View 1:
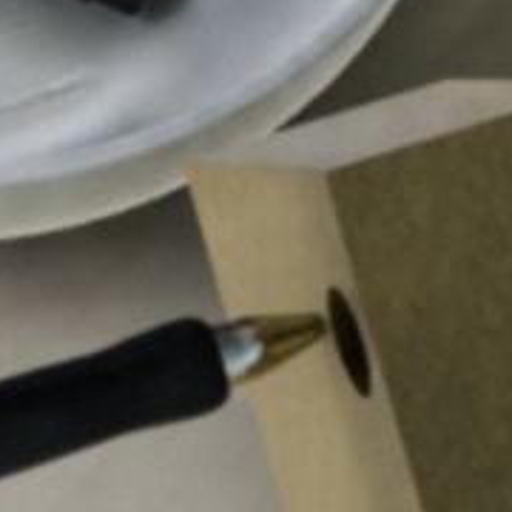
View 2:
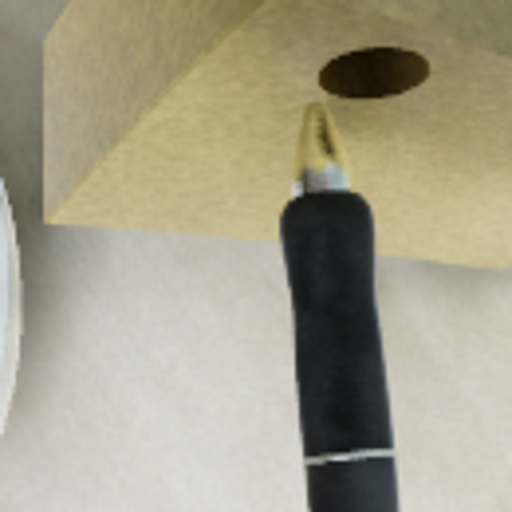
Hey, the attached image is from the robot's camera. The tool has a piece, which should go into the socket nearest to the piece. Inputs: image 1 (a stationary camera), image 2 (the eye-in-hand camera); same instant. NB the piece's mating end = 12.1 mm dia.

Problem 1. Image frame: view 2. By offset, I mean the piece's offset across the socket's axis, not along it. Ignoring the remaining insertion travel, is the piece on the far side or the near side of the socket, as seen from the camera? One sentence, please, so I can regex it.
It is on the far side.
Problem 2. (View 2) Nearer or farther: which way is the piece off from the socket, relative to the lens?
Farther
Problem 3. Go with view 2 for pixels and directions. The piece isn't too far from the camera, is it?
Yes, it is.
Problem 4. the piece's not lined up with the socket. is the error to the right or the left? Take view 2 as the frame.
to the left
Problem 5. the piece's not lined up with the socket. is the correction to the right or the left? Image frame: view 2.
to the right
